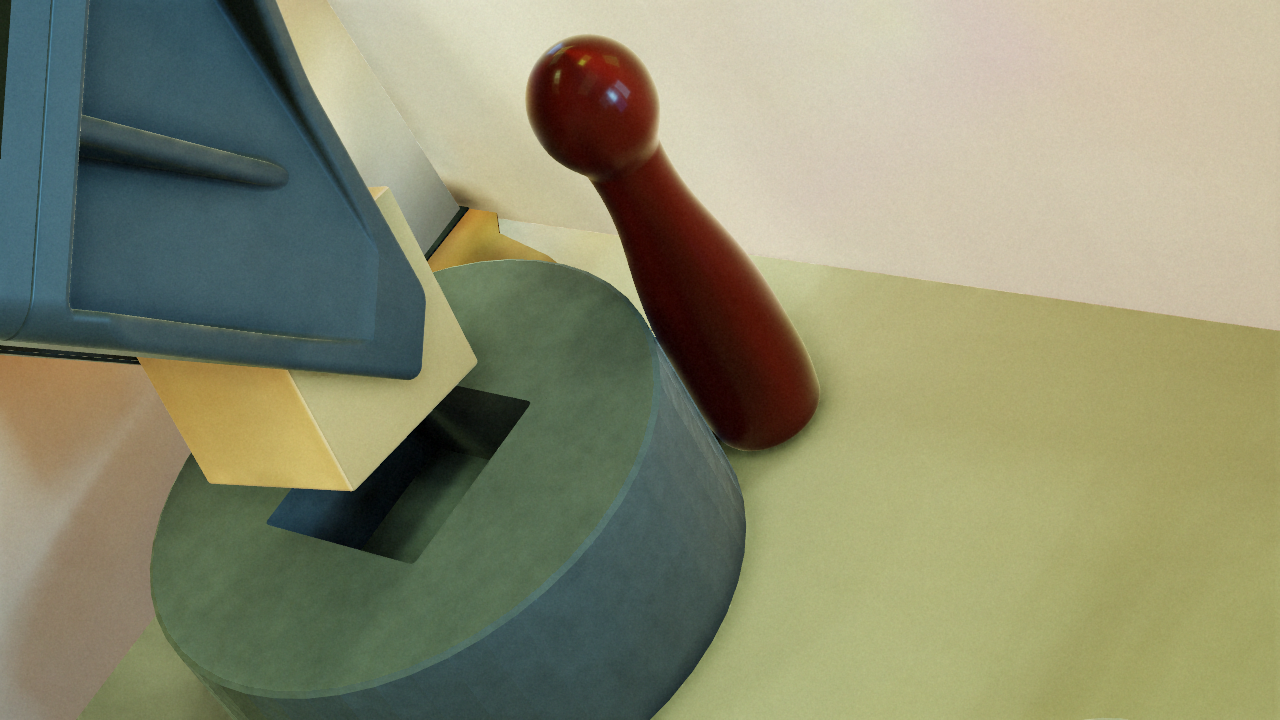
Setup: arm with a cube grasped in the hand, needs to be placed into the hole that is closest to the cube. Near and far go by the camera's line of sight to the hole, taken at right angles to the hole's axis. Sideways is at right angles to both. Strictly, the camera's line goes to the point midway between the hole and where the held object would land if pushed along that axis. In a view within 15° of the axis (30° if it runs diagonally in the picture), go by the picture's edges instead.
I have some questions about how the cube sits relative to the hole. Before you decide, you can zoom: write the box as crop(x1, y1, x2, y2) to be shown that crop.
crop(150, 230, 640, 720)
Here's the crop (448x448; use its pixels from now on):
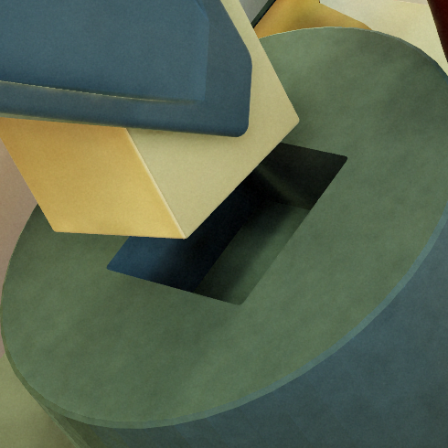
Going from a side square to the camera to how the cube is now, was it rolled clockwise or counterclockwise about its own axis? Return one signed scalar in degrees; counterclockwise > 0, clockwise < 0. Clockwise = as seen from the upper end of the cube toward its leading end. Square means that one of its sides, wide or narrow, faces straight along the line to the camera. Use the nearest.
+36
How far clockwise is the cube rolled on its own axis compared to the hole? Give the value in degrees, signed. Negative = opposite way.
-5
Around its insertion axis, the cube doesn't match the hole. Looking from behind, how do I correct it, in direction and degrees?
Clockwise by 5°
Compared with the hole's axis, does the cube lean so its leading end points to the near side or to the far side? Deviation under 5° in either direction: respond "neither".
Near side
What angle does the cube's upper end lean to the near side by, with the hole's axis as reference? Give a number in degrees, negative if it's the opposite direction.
-11
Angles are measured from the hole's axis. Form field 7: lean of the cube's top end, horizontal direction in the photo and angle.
Right, 7°
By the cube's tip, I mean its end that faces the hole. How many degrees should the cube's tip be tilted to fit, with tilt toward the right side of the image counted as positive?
7°
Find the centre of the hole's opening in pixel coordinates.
(226, 213)
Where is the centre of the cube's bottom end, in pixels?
(177, 177)
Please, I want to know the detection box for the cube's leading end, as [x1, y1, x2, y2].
[53, 119, 302, 240]
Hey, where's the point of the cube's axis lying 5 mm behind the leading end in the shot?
(163, 150)
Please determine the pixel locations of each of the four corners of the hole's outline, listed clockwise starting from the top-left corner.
(212, 127), (349, 156), (240, 306), (104, 268)
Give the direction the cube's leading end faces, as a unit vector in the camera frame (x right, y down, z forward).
[0.38, 0.81, 0.45]
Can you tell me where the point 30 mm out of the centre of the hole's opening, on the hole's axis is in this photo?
(131, 81)
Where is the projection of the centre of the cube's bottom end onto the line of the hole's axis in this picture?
(191, 165)
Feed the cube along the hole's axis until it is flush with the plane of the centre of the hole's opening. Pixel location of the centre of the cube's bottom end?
(212, 225)
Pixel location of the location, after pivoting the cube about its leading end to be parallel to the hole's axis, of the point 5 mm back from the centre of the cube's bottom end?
(161, 155)
